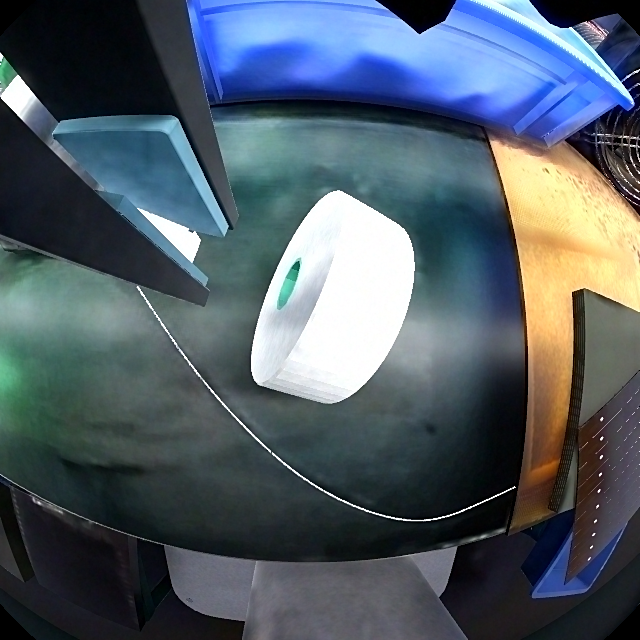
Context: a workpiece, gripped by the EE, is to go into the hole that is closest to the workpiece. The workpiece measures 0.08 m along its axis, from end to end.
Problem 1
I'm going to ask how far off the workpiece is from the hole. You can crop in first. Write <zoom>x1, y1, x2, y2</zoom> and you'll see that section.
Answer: <zoom>170, 170, 350, 350</zoom>
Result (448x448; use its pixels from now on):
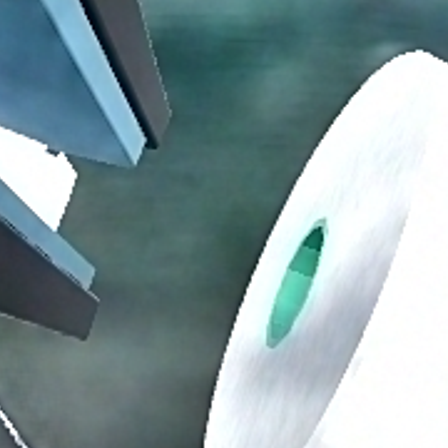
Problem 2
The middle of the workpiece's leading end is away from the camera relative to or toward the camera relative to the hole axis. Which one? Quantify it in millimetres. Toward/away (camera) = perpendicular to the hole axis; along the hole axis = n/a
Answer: toward, 1.9 mm
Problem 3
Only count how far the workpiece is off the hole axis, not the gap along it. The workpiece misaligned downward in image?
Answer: Yes
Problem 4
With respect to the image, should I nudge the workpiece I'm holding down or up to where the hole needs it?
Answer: up
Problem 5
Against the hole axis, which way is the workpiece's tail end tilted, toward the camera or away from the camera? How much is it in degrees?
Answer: toward, 9°
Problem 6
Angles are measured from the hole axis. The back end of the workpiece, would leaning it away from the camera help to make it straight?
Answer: Yes
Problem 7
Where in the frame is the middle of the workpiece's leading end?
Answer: (60, 213)
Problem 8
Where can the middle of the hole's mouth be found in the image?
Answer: (295, 282)
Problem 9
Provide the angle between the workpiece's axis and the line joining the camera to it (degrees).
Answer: 87°
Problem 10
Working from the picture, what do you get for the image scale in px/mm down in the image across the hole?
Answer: 8.9
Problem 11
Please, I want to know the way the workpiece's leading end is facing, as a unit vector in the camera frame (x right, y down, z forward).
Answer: [0.81, 0.31, 0.51]
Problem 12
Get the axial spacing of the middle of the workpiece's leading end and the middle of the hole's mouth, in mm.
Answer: 26.9 mm
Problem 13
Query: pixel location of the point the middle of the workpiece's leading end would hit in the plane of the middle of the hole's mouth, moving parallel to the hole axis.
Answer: (289, 305)
